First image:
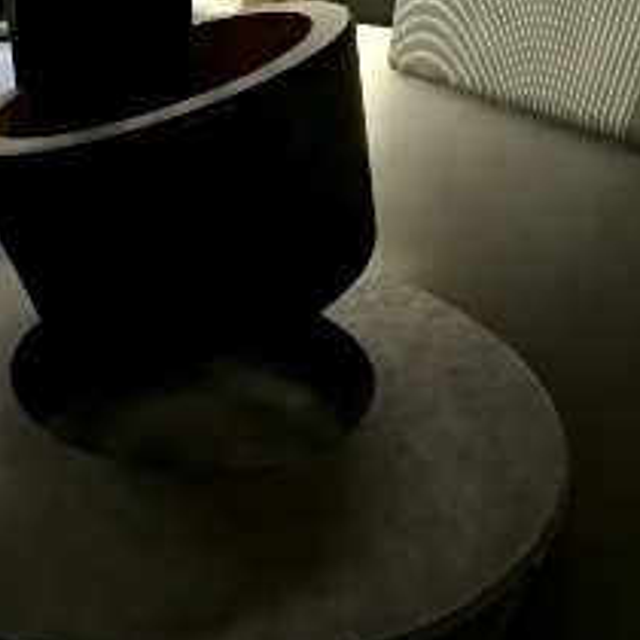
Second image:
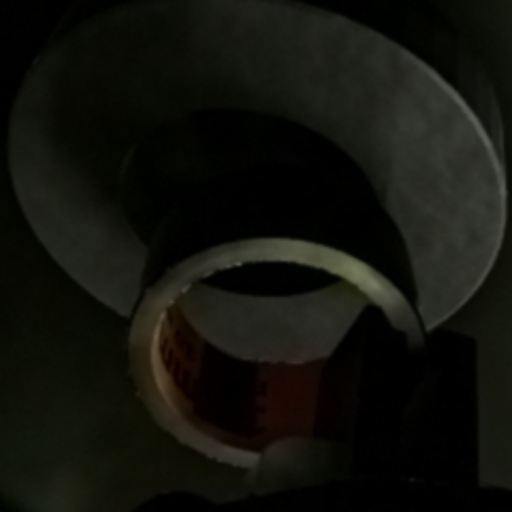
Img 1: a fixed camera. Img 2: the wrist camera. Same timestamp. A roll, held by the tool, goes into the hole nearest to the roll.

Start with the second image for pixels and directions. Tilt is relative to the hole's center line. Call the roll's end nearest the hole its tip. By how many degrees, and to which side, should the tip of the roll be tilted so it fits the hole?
3° to the right
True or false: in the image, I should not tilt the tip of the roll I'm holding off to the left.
True
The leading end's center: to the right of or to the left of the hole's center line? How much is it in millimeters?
right, 8.1 mm
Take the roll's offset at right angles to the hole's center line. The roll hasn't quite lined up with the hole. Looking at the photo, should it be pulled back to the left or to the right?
It should be pulled back to the left.
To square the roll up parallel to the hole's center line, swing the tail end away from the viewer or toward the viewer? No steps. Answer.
away
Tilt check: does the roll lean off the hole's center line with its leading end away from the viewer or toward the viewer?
away
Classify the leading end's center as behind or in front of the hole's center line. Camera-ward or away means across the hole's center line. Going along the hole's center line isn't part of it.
behind
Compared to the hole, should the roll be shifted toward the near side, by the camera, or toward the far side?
Toward the near side, 5.7 mm.
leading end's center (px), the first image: (203, 261)
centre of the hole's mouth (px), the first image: (195, 354)
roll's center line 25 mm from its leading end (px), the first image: (145, 73)
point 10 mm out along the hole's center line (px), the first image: (197, 286)
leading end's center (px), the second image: (278, 279)
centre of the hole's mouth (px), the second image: (247, 212)
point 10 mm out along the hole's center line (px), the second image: (237, 251)
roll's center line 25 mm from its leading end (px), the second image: (273, 361)
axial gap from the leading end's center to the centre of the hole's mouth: 9.3 mm
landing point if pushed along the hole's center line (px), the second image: (285, 242)
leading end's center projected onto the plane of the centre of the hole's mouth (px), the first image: (201, 321)
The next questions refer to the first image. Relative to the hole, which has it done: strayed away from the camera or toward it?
away
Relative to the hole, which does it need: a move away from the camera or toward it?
toward
